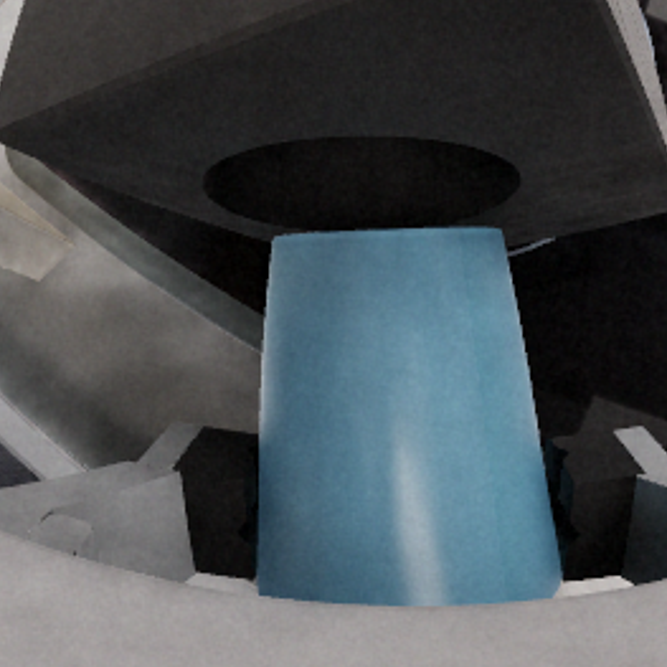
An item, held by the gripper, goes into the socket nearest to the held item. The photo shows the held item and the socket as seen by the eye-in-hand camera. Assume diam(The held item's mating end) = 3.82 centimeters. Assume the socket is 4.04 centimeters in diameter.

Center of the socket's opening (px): [361, 196]
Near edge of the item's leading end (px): [389, 228]
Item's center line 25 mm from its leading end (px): [397, 411]
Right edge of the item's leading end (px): [500, 230]
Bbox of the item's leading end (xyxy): [271, 226, 502, 243]
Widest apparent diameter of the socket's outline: 318 px
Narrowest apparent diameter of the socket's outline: 97 px
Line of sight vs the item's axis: 87°
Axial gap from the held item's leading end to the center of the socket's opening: 3 mm
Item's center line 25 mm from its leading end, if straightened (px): [396, 415]
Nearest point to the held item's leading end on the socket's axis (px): [362, 221]
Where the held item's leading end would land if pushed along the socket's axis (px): [386, 213]
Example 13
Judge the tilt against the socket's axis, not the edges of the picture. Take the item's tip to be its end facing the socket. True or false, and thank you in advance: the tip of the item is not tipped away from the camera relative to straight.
True
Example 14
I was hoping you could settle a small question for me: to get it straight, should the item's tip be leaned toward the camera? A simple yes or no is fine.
No
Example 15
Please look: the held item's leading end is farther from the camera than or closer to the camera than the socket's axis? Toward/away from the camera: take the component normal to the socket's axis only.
Farther
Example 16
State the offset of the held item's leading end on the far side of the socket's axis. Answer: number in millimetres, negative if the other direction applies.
9
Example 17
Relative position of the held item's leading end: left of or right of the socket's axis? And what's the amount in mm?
3 mm right
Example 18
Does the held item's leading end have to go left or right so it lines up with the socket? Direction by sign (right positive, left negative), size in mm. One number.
-3
